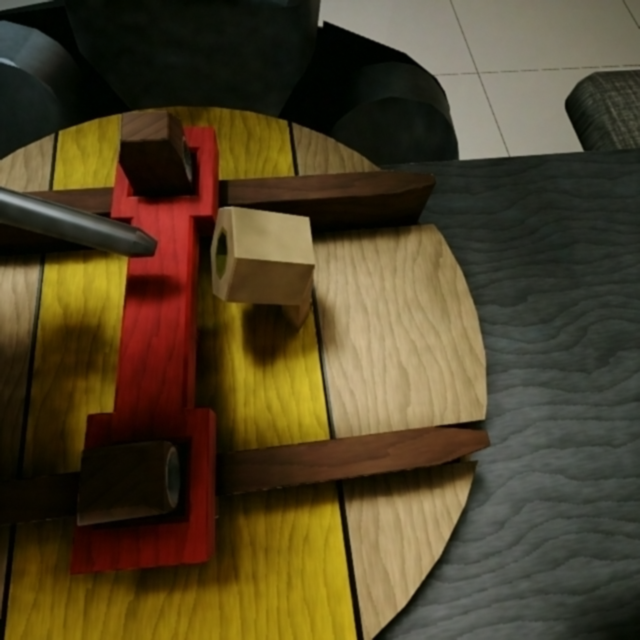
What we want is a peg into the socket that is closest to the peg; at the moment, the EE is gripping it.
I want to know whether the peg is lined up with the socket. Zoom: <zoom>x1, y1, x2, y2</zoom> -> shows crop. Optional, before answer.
<zoom>0, 120, 340, 460</zoom>
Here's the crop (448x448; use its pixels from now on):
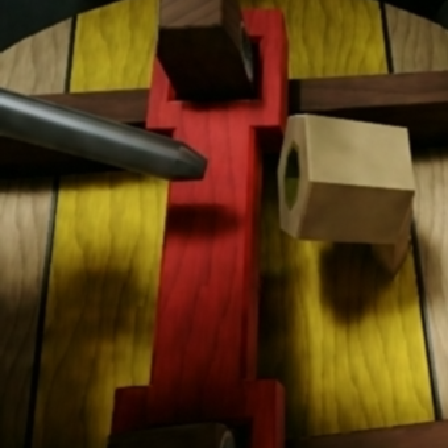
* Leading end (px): x=205, y=169
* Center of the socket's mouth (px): x=291, y=175
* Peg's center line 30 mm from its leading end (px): x=17, y=115
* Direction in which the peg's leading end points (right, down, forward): [0.90, 0.24, 0.36]

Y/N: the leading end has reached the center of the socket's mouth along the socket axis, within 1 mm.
No
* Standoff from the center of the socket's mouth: 0.0165 m
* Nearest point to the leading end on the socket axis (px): x=204, y=167
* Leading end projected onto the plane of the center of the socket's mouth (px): x=295, y=177

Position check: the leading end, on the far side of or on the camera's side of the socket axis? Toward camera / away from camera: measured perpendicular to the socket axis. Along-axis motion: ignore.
Camera's side

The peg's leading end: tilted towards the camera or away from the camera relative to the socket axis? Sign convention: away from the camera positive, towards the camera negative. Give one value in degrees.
-7

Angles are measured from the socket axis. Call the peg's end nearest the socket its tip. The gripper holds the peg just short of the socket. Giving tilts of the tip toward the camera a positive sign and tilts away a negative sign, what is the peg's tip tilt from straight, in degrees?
+7°

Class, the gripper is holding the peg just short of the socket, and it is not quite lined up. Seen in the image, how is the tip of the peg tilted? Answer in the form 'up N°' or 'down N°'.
down 11°

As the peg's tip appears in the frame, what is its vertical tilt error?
Tip tilted down
